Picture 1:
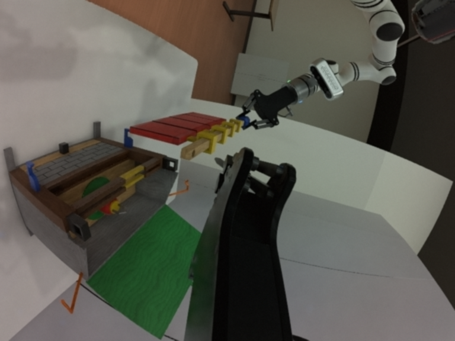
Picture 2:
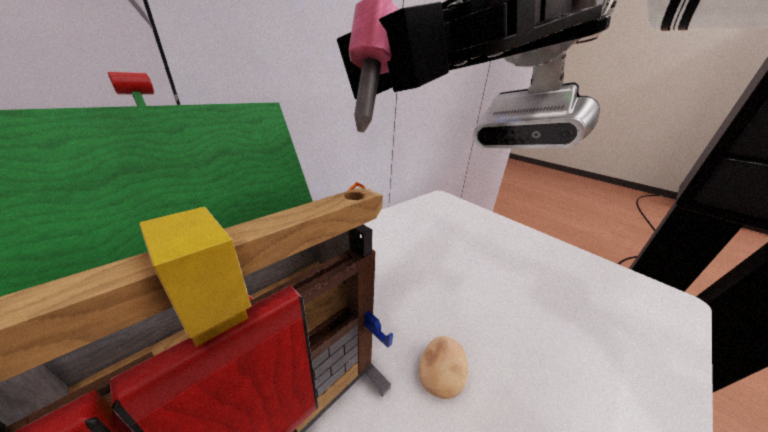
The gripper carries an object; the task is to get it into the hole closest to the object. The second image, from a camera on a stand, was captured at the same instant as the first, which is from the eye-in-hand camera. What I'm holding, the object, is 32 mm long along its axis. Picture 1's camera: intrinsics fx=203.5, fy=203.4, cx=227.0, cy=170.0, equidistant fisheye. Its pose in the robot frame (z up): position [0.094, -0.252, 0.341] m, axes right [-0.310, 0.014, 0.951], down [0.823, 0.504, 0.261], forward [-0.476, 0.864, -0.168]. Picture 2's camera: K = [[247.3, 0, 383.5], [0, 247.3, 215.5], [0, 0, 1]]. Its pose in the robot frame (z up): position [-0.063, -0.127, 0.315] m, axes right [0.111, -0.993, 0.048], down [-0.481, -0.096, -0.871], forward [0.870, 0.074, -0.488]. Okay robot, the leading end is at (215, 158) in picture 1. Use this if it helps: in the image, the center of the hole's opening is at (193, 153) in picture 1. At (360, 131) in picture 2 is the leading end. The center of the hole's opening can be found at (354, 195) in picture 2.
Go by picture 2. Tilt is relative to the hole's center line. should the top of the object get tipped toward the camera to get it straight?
yes
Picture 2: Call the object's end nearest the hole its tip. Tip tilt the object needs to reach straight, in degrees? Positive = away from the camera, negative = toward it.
+24°
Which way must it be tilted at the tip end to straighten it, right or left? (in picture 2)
right
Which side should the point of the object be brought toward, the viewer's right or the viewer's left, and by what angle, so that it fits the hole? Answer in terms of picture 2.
The viewer's right, 10°
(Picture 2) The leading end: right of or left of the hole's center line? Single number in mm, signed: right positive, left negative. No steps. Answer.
2.0
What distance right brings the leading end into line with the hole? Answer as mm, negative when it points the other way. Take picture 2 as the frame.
-2.0
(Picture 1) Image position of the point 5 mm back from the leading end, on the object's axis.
(219, 161)
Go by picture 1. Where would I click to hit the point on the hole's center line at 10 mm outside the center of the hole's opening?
(204, 156)
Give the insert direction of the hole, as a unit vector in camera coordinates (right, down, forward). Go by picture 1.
[-0.95, -0.26, 0.17]
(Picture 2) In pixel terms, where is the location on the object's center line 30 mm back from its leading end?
(379, 21)
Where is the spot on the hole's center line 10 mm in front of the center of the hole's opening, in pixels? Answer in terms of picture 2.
(353, 165)
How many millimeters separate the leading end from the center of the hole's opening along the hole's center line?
20.0 mm
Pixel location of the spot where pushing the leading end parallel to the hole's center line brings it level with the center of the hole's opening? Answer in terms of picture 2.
(360, 196)
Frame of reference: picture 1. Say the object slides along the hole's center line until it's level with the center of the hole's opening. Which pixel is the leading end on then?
(192, 152)
